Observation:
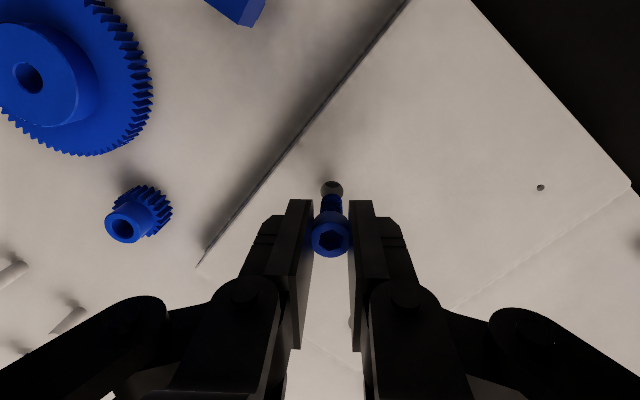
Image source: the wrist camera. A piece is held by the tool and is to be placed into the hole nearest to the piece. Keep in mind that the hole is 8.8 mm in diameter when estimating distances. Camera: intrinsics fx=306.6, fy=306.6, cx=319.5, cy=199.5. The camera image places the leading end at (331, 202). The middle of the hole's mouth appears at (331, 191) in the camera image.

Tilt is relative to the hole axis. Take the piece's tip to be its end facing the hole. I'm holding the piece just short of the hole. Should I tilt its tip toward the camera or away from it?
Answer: Toward the camera.
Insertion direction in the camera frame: [0.07, -0.44, 0.90]
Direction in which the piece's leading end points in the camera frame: [0.05, -0.40, 0.92]
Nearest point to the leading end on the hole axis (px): (331, 198)
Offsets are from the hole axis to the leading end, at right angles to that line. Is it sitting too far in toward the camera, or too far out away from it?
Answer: Too far out away from it
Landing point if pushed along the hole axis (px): (332, 196)
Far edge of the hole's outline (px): (330, 201)
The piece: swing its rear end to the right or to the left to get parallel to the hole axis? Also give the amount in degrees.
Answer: Left, 1°
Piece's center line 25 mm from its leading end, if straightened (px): (328, 238)
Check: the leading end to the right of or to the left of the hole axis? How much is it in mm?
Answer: Right, 0.3 mm
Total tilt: 3°
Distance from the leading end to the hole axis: 2.0 mm
